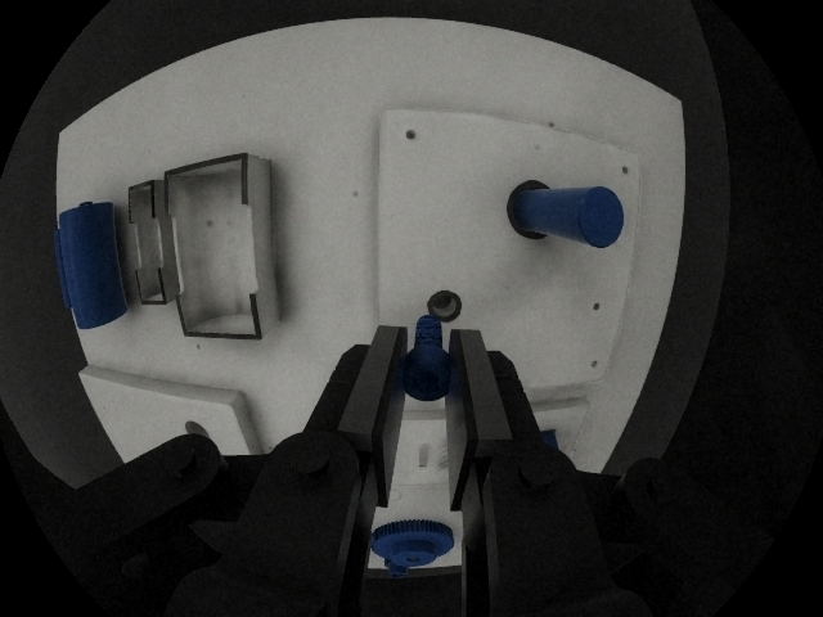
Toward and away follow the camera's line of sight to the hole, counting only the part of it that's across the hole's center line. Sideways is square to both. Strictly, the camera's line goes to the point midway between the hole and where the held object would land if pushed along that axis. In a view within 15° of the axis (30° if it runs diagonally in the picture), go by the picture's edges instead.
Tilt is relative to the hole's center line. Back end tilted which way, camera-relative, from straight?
Away from the camera.
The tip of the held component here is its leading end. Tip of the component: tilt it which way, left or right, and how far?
8° to the left
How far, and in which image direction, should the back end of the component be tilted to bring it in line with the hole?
8° to the right
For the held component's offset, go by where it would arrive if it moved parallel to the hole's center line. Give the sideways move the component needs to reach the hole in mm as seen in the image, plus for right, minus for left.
+7 mm
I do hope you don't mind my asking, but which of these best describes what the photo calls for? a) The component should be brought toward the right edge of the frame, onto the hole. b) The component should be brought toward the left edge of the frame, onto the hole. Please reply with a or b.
a
